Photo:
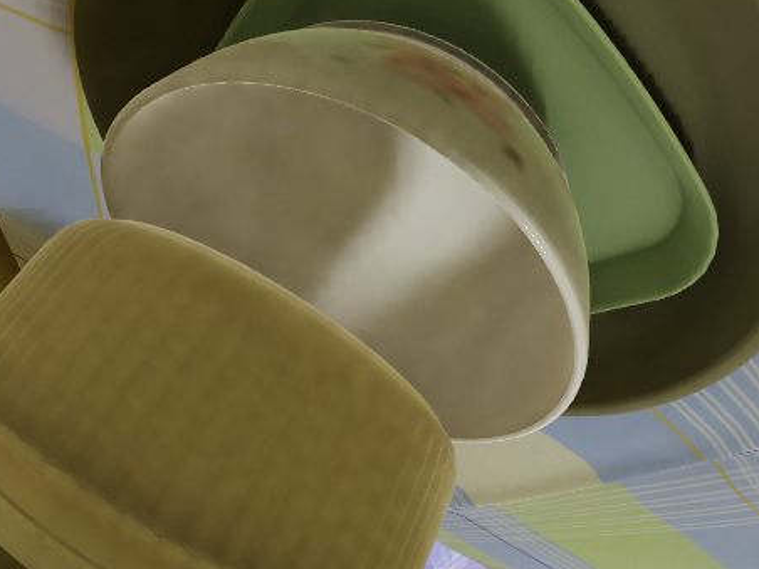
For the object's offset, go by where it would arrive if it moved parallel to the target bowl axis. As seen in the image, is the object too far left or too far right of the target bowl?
Too far left

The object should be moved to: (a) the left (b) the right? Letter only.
b

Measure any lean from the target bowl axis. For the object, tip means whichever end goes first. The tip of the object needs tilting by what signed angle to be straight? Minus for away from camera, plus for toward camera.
-11°

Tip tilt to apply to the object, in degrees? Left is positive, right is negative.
+2°

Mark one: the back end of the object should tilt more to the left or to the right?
right

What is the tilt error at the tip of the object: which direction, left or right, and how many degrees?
Right, 2°

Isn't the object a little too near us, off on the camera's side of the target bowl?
No

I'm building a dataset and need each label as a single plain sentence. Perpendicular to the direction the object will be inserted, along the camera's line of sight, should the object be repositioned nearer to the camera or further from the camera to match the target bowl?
It should be repositioned nearer to the camera.

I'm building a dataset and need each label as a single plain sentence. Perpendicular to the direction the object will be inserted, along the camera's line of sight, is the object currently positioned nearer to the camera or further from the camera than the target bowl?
It is positioned further from the camera.
